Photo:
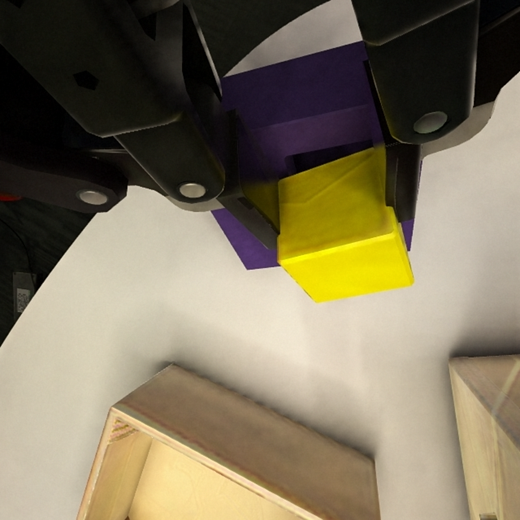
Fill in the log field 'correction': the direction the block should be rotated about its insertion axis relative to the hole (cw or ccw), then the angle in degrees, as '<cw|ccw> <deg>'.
cw 12
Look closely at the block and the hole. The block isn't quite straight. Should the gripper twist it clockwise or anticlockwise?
clockwise
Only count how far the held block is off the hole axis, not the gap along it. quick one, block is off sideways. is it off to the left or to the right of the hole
to the left
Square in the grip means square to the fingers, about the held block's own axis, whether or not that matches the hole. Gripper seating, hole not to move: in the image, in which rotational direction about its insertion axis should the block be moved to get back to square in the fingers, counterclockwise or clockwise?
Clockwise
